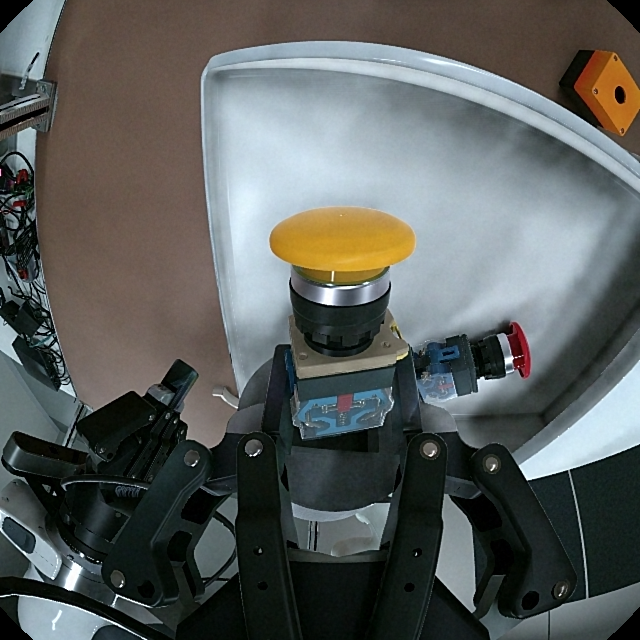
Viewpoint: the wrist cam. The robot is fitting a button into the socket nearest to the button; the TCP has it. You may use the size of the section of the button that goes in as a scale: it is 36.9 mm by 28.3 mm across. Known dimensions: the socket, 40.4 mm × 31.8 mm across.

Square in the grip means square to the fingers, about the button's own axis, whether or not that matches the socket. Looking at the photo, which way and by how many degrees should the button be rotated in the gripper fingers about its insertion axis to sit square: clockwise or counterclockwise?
clockwise, 13°
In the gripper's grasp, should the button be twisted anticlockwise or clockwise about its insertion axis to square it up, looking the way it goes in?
Clockwise
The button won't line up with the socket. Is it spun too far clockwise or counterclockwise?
It's spun 13° too far counterclockwise.
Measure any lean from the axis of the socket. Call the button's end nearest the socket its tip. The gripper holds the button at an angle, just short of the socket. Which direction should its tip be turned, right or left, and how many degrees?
Left, 10 degrees
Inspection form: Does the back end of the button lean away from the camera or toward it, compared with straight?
The back end leans 6° away from the camera.
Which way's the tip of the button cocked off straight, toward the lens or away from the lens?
Toward
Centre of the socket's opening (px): [333, 416]
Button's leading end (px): [335, 408]
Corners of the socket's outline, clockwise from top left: [291, 380], [376, 389], [379, 452], [282, 444]
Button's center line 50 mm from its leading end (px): [339, 310]
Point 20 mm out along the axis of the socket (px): [341, 393]
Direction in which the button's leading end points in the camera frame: [0.01, 0.81, 0.59]
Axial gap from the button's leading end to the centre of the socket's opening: 6.1 mm
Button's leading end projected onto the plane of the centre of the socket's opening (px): [333, 415]
